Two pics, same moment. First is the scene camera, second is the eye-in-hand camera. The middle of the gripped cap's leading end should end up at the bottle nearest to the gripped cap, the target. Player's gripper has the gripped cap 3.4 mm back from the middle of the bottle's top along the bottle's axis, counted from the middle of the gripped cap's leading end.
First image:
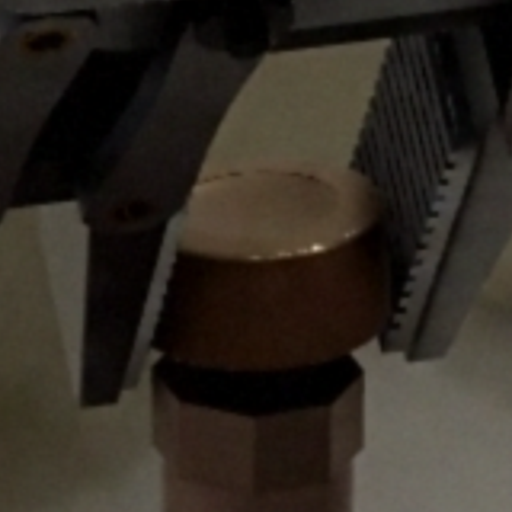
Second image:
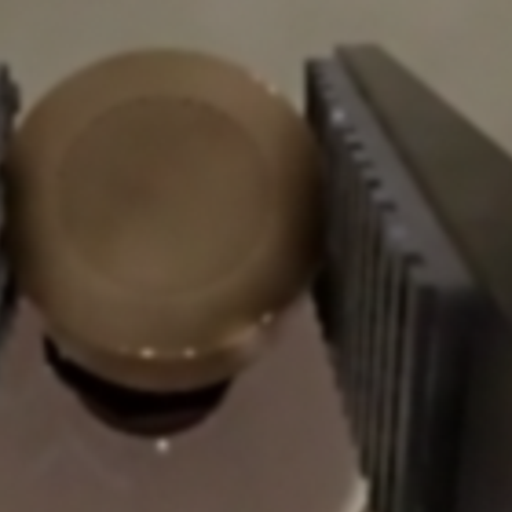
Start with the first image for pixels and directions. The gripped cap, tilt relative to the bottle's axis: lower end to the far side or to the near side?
Near side
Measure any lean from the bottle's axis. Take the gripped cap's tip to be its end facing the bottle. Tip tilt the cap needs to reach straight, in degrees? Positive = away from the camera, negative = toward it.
+4°
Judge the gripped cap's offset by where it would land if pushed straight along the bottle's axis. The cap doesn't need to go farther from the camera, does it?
No, it doesn't.
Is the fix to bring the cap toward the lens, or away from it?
Toward the lens, 5.1 mm.
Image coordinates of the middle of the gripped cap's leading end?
[262, 321]
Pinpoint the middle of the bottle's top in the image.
[257, 368]
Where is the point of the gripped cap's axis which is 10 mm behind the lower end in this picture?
[259, 239]
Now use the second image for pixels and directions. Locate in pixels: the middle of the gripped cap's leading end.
[168, 248]
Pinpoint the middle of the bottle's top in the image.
[151, 304]
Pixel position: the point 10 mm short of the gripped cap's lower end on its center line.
[166, 212]
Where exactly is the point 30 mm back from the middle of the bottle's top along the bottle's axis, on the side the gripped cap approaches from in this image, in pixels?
[149, 218]
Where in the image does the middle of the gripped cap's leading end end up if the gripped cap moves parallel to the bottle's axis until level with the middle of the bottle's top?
[168, 257]
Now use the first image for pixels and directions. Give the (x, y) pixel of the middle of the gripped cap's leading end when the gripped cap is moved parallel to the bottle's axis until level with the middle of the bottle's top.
[262, 347]
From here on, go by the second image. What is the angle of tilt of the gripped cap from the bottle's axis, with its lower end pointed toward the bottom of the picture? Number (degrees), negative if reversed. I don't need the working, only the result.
4
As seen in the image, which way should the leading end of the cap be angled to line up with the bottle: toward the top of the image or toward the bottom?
top
